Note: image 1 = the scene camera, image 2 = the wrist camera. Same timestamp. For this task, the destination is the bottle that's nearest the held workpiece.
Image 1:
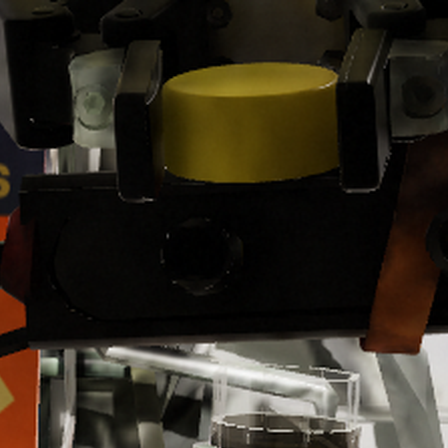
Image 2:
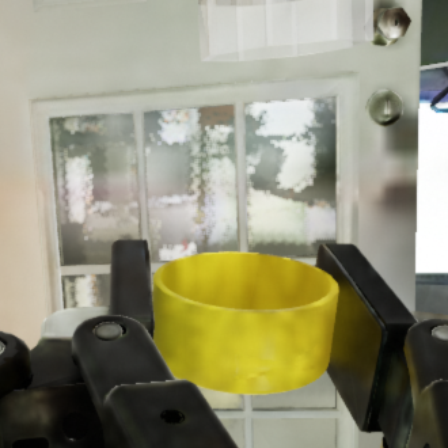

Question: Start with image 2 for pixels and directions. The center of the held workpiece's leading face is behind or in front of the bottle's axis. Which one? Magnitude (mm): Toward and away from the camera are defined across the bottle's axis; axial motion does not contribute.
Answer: Hard to tell from this view: somewhere between 0.0 mm and 11.0 mm behind. I'd look again from closer, or from another side.
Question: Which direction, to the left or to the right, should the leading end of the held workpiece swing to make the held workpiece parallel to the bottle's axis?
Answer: left
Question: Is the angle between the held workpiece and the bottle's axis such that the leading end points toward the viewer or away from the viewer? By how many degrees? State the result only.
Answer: 9 deg toward
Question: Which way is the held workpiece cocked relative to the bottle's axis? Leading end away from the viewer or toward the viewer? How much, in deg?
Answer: 9 deg toward
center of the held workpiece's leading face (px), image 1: (255, 162)
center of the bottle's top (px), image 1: (287, 372)
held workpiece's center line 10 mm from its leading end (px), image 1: (253, 111)
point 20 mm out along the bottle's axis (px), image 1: (292, 268)
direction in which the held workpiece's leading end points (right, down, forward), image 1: [0.05, 0.96, 0.26]
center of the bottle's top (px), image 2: (283, 52)
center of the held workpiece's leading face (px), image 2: (244, 278)
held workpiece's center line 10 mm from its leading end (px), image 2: (240, 327)
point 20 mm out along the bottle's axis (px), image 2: (286, 169)
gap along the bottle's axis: 39.9 mm
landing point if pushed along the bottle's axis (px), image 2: (237, 57)
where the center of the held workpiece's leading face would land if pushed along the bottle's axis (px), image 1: (247, 372)
